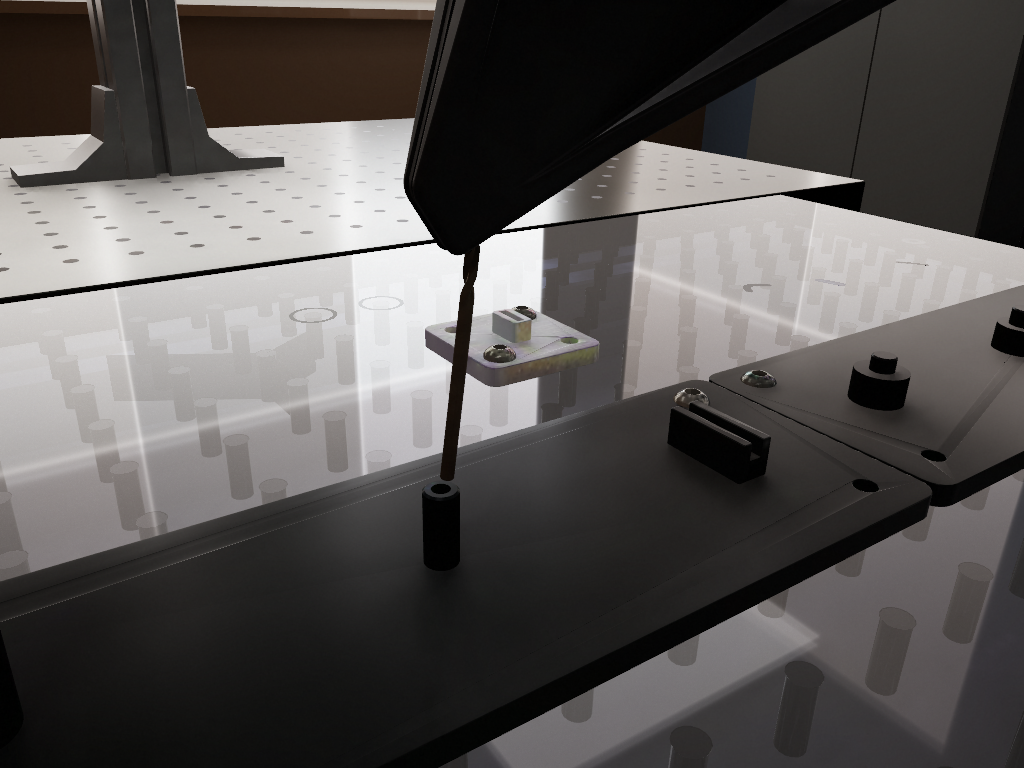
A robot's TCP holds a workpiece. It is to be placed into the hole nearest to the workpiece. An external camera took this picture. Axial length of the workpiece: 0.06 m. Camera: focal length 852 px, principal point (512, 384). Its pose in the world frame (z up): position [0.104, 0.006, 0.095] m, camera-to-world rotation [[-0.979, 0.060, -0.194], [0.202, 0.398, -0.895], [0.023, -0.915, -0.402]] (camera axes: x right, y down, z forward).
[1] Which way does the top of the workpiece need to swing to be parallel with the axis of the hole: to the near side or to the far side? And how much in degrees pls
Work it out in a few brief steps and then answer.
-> If it were straight, the workpiece would be seen about 60° from end-on
It's seen about 67° from end-on
Its top leans 67 - 60 = 7° to the far side, so its lower end points to the near side
Final answer: near side, 7°

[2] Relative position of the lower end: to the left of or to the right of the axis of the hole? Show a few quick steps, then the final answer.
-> Lower end at (446, 478), hole at (440, 488)
Gap along the axis ≈ 4.9 mm
Pushed straight in, it lands at (447, 504)
Its miss has a component of 6.0 px right
Scale that way ≈ 5.99 px/mm
Offset = 6.0 / 5.99 = 1.0 mm
Final answer: right

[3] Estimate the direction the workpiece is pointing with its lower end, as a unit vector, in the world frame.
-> [0.13, 0.10, -0.99]

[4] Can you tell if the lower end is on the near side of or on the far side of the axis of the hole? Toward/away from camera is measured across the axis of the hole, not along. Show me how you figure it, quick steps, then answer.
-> Lower end at (446, 478), hole at (440, 488)
Gap along the axis ≈ 4.9 mm
Pushed straight in, it lands at (447, 504)
Its miss has a component of 15.5 px to the near side
Scale that way ≈ 3.12 px/mm
Offset = 15.5 / 3.12 = 5.0 mm
Final answer: near side

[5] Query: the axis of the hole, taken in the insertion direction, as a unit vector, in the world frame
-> [0.00, 0.00, -1.00]

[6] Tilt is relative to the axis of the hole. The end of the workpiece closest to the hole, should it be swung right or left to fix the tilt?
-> It should be swung right.

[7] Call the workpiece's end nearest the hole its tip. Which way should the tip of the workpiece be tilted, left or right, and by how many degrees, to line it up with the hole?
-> Right, 6 degrees

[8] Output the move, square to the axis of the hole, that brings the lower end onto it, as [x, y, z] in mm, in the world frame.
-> [0.4, -5.0, 0.0]

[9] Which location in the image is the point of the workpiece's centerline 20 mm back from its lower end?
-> (460, 360)

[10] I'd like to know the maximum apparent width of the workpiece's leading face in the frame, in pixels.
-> 14 px

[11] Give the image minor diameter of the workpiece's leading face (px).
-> 6 px

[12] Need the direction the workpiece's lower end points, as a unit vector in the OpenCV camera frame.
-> [-0.13, 0.95, 0.28]

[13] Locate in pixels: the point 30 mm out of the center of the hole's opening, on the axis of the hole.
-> (438, 322)

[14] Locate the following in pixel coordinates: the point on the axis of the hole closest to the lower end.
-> (440, 463)

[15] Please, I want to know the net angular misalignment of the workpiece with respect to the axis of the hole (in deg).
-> 9°
